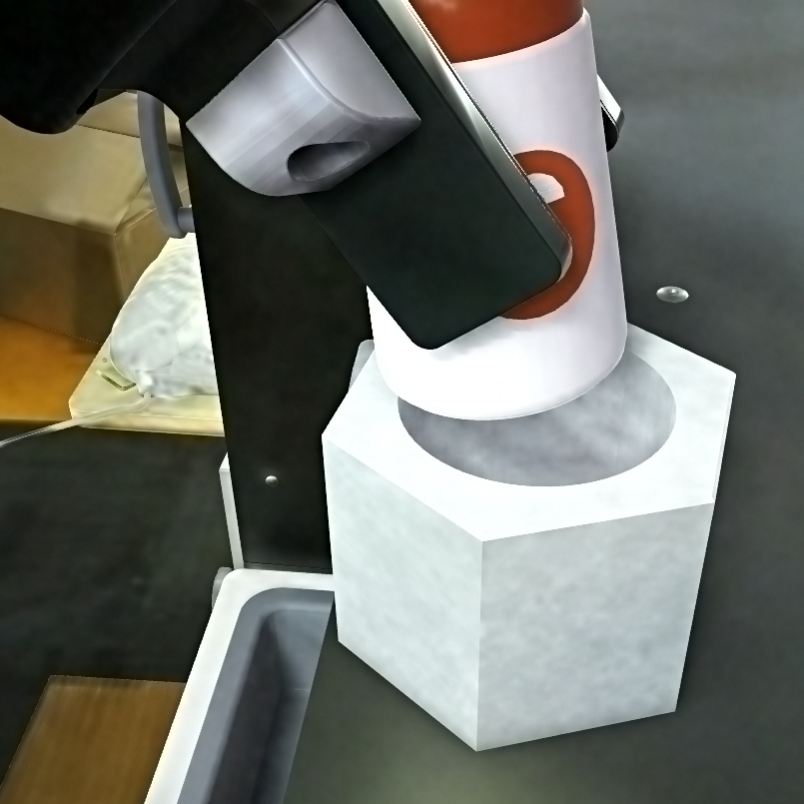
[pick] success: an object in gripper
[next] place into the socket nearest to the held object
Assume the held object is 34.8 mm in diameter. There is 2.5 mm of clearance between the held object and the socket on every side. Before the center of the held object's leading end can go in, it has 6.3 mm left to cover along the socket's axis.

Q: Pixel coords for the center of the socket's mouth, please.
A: (536, 400)
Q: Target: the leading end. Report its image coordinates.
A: (503, 360)
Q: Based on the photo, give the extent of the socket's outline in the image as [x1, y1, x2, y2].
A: [397, 328, 676, 486]
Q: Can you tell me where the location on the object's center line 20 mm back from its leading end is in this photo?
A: (486, 227)
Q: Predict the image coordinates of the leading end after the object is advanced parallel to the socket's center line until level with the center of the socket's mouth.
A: (501, 397)
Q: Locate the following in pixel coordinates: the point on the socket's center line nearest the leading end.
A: (538, 363)
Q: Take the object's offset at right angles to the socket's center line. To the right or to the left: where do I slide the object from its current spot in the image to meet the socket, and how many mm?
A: To the right, 5 mm
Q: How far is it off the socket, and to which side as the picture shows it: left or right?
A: 5 mm to the left
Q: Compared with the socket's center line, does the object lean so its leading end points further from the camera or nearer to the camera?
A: Nearer
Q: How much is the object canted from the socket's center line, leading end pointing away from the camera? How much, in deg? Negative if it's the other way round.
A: -2
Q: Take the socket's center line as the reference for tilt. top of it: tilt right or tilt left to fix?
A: right
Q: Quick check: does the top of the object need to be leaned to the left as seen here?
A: No.
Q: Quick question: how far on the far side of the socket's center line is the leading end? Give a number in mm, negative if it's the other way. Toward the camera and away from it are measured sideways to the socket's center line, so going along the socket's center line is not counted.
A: 0
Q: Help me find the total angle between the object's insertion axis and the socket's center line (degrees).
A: 8
